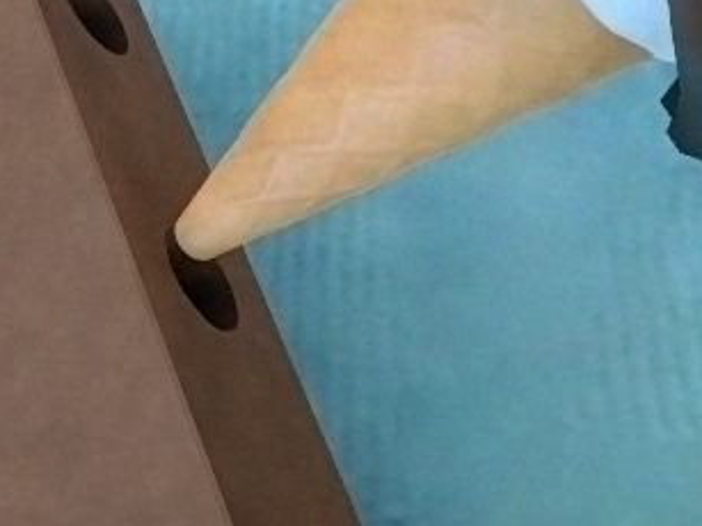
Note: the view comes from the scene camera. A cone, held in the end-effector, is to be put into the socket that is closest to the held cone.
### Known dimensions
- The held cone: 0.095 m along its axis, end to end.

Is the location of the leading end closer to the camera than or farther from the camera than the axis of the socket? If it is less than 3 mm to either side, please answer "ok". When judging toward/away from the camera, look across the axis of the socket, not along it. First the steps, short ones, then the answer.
Leading end at (183, 247), socket at (201, 277)
Gap along the axis ≈ 2.6 mm
Pushed straight in, it lands at (165, 258)
Its miss has a component of 20.8 px closer to the camera
Scale that way ≈ 3.23 px/mm
Offset = 20.8 / 3.23 = 6.4 mm
Answer: closer

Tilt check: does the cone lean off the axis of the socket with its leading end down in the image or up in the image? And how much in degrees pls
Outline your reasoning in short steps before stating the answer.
Leading end at (183, 247)
30 mm back along its center line: (384, 85)
If it were straight, that would be at (401, 110)
The difference has a component of 30.9 px up in the image
At about 9.4 px/mm, that's 30.9 / 9.4 = 3.3 mm
Its rear end leans asin(3.3 / 30) = 6° that way, so its leading end points down in the image
Answer: 6 deg down

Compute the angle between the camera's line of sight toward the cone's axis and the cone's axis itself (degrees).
69

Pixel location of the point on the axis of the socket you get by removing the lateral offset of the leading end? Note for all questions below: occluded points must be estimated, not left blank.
(219, 267)

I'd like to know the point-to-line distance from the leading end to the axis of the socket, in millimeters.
7.6
